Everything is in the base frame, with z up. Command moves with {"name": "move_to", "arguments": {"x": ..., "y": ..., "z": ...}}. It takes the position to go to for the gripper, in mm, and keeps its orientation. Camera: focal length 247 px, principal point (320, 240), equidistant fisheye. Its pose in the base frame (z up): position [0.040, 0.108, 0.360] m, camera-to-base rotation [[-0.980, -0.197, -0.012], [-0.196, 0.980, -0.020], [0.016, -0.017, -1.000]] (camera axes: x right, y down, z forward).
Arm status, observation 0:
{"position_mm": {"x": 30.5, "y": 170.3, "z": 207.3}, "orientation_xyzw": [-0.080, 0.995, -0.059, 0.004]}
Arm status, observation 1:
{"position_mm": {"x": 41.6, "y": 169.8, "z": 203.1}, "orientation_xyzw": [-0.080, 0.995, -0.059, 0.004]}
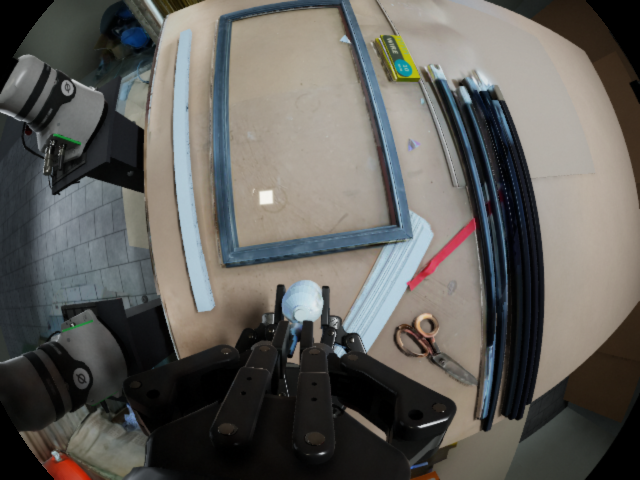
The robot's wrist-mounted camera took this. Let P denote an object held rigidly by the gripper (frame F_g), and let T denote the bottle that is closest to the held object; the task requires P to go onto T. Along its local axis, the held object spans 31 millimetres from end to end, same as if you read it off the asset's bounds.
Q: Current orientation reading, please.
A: [-0.080, 0.995, -0.059, 0.004]
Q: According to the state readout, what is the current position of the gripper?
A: {"x": 41.6, "y": 169.8, "z": 203.1}
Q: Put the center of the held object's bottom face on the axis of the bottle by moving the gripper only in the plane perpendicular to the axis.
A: {"name": "move_to", "arguments": {"x": 41.2, "y": 165.9, "z": 203.1}}
